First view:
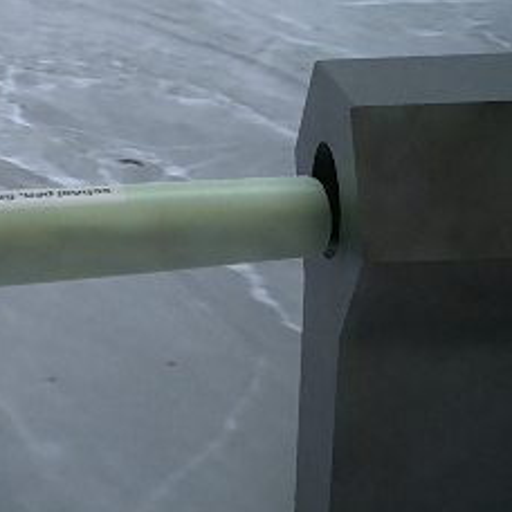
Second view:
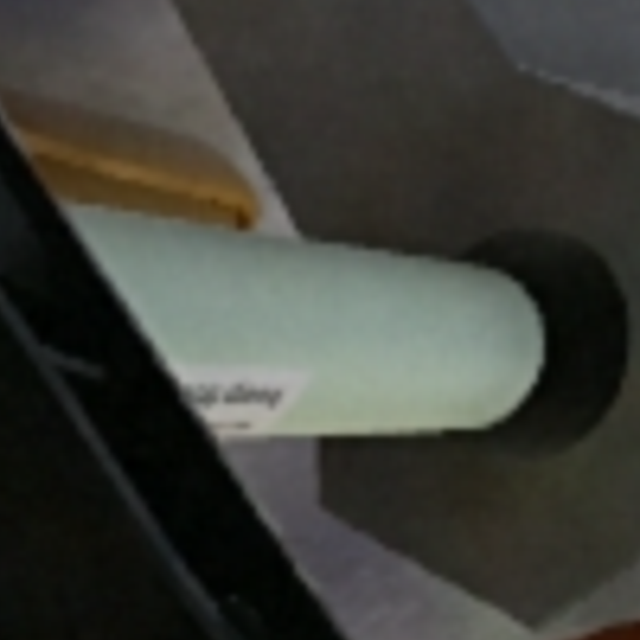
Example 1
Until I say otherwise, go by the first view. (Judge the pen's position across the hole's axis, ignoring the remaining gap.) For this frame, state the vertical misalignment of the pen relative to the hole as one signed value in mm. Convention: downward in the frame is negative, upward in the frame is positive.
-1.7 mm

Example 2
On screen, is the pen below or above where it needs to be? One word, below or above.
below

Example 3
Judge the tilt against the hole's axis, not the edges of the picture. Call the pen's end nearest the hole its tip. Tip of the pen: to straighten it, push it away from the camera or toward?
Toward

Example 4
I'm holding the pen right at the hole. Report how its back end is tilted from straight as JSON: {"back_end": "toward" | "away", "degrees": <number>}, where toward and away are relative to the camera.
{"back_end": "toward", "degrees": 2}

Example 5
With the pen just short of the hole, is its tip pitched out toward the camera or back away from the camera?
Back away from the camera

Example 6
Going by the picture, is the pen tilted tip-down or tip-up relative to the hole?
tip-up

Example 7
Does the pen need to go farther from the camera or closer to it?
Farther from the camera, by 1.2 mm.
